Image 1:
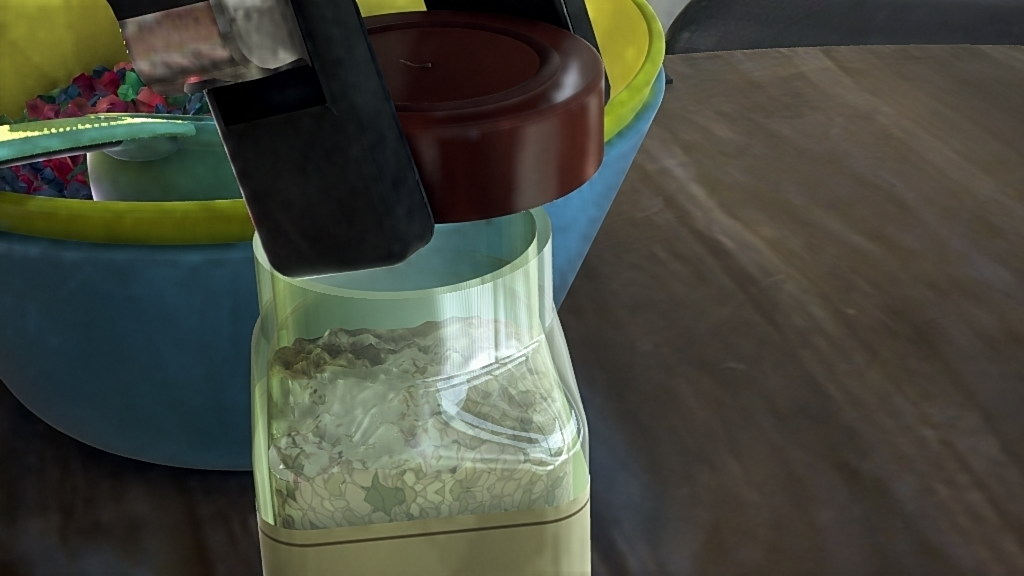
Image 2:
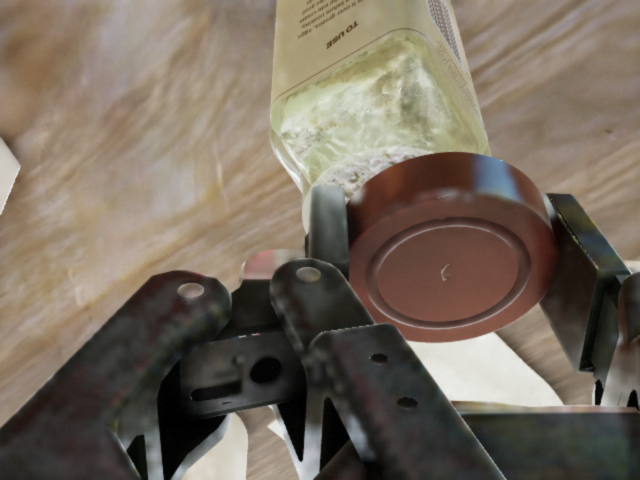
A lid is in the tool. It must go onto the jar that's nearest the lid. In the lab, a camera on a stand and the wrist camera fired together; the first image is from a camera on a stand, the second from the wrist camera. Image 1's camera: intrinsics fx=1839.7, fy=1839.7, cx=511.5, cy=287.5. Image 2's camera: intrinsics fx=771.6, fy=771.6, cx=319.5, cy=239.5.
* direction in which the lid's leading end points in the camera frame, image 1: [0.02, 0.89, 0.46]
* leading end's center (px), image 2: (440, 233)
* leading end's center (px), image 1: (433, 153)
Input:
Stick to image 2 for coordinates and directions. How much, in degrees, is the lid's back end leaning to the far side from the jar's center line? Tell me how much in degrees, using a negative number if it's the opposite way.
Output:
0
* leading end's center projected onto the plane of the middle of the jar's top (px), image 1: (435, 200)
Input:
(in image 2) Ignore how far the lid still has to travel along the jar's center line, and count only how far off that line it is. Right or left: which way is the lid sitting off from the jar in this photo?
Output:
right
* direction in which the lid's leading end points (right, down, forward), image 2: [-0.01, -0.71, 0.70]
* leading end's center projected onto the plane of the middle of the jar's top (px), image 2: (436, 212)
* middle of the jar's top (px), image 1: (402, 231)
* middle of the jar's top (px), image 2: (389, 215)
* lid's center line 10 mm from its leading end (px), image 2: (445, 268)
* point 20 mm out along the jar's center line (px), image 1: (393, 84)
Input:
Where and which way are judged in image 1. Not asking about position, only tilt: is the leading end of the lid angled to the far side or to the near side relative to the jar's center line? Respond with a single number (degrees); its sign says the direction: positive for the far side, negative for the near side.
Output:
0
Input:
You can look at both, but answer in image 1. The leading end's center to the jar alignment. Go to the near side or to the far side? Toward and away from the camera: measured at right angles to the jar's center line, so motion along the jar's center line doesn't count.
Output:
near side
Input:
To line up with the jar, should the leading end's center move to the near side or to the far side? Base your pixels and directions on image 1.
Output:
near side
